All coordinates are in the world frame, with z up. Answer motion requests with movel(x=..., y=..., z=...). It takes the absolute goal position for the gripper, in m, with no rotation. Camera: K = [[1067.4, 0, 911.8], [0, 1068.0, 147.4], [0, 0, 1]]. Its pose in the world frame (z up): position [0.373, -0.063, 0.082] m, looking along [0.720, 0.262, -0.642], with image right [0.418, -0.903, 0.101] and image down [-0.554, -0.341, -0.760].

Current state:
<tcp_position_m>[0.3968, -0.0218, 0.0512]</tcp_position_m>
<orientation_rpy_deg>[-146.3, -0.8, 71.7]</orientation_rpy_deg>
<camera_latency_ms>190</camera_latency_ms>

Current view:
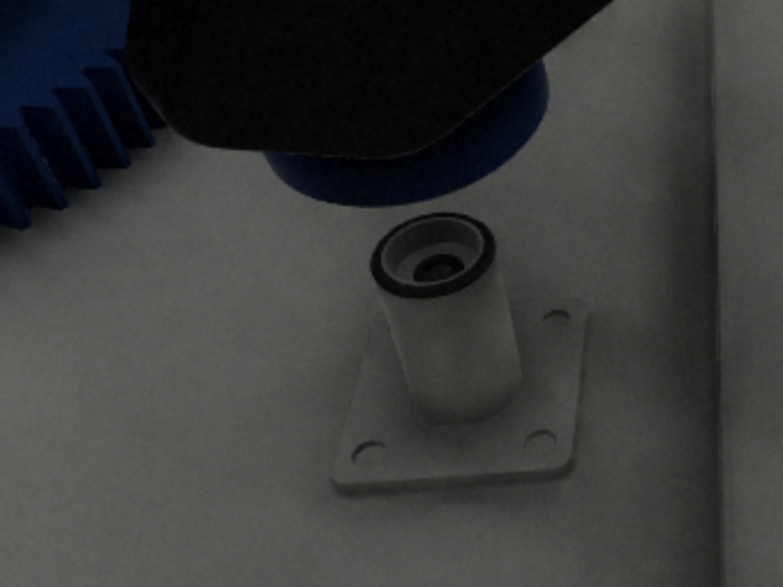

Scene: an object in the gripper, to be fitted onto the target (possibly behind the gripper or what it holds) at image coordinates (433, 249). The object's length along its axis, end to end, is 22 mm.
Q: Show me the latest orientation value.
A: [-146.3, -0.8, 71.7]
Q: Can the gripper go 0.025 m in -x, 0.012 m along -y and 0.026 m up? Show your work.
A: Now at [0.3968, -0.0218, 0.0512]
Move by [-0.0250, -0.0120, 0.0260]
x: 0.3968 - 0.0250 = 0.3718
y: -0.0218 - 0.0120 = -0.0338
z: 0.0512 + 0.0260 = 0.0772
Answer: movel(x=0.3718, y=-0.0338, z=0.0772)
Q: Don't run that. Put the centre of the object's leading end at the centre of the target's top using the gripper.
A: movel(x=0.4026, y=-0.0128, z=0.0309)
